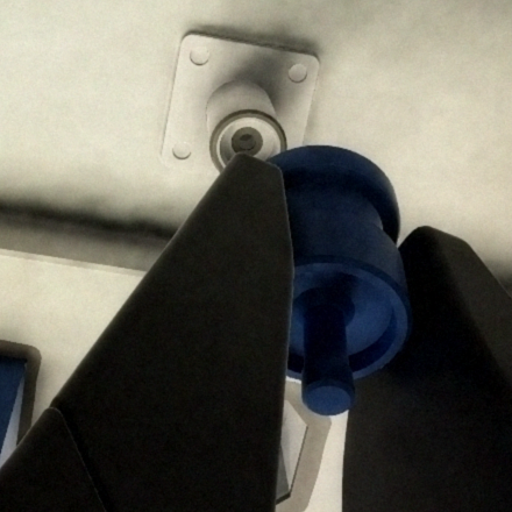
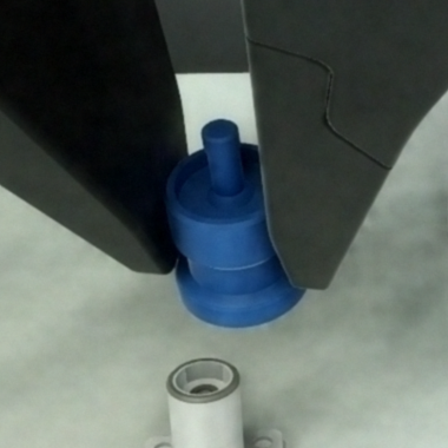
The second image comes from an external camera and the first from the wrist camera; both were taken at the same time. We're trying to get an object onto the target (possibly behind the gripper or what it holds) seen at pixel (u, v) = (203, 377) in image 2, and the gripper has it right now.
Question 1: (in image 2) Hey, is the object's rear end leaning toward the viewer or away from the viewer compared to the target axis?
Toward
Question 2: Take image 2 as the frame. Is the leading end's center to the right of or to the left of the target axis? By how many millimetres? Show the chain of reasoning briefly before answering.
Leading end at (245, 281), target at (203, 377)
Gap along the axis ≈ 13.3 mm
Pushed straight on, it lands at (250, 378)
Its miss has a component of 47.6 px to the right
Scale that way ≈ 8.76 px/mm
Offset = 47.6 / 8.76 = 5.4 mm
Final answer: 5.4 mm right
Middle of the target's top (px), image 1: (248, 148)
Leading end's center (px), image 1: (316, 208)
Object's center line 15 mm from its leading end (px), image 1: (323, 325)
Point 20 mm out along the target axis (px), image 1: (267, 219)
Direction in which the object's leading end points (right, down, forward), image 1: [0.09, -0.52, 0.85]
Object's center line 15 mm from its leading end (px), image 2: (228, 182)
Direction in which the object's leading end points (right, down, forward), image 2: [-0.02, 0.73, 0.68]
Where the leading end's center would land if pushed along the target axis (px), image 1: (297, 163)
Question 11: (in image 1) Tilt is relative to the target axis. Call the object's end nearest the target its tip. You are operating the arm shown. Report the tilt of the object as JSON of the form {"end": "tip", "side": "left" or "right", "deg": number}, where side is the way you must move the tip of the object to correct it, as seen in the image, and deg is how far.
{"end": "tip", "side": "left", "deg": 11}
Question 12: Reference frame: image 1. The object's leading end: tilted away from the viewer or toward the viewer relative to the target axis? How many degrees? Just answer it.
12 degrees toward
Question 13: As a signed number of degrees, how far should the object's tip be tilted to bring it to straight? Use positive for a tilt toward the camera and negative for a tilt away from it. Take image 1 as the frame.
-12°
